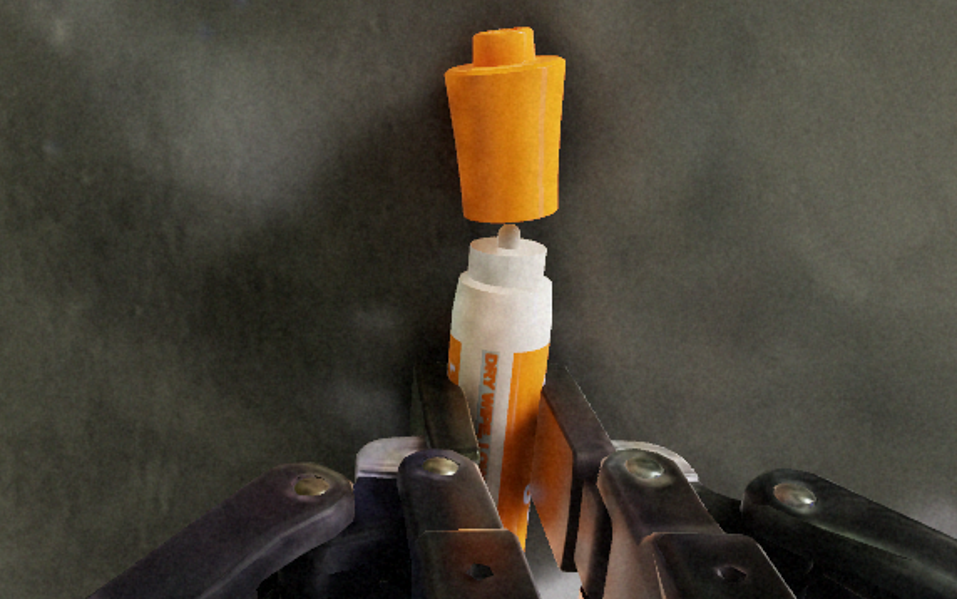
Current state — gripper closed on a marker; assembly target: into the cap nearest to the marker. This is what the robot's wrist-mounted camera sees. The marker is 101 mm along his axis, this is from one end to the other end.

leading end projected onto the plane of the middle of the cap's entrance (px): (509,211)
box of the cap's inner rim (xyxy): [467, 201, 552, 221]
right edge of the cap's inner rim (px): (553,207)
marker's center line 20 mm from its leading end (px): (499,334)
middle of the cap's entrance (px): (509,211)
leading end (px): (510,224)
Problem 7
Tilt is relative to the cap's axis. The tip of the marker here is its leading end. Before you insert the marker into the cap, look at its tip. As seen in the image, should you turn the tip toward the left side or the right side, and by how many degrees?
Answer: The left side, 7.6 degrees
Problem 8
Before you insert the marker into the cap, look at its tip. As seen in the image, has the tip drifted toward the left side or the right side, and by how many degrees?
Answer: The right side, 7.6 degrees
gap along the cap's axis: 2 mm
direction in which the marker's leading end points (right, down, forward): [0.01, -0.93, -0.37]
